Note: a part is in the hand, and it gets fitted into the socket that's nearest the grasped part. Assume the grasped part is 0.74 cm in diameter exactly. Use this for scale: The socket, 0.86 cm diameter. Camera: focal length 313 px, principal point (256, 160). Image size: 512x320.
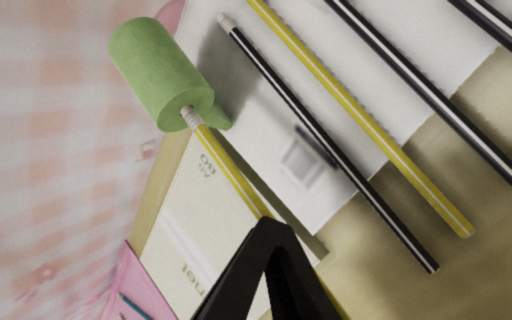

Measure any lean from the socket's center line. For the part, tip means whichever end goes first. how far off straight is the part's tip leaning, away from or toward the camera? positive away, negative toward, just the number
+6°
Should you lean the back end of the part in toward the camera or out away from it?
away
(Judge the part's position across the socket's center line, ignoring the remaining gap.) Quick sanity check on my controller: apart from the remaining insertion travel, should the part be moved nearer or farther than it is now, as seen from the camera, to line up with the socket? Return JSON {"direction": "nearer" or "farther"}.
{"direction": "farther"}
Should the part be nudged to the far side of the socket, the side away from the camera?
Yes
